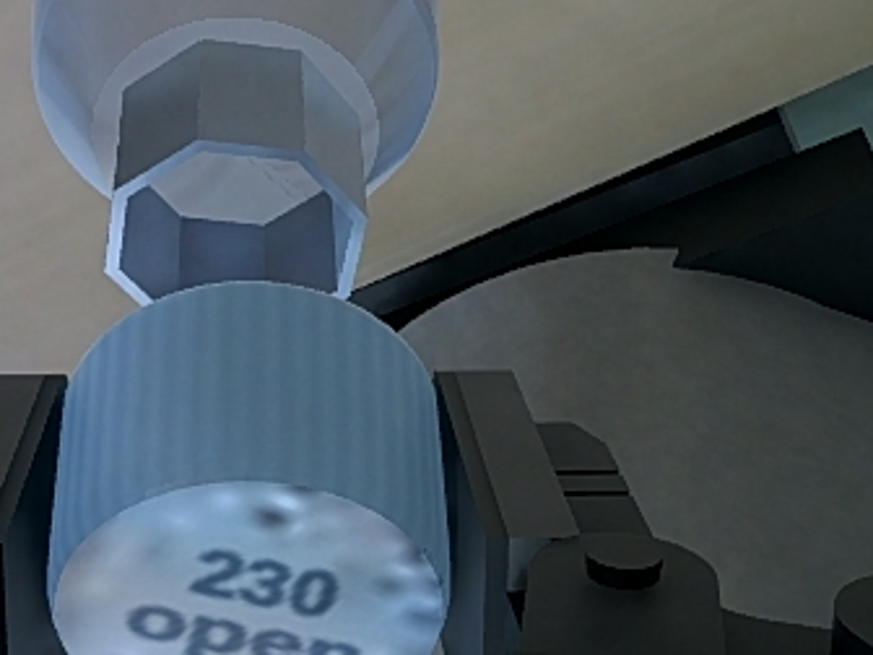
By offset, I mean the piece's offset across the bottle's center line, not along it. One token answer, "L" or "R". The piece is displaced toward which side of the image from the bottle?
R

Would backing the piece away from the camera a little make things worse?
No

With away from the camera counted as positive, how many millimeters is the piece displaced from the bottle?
-5.1 mm

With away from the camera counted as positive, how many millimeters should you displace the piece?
5.1 mm
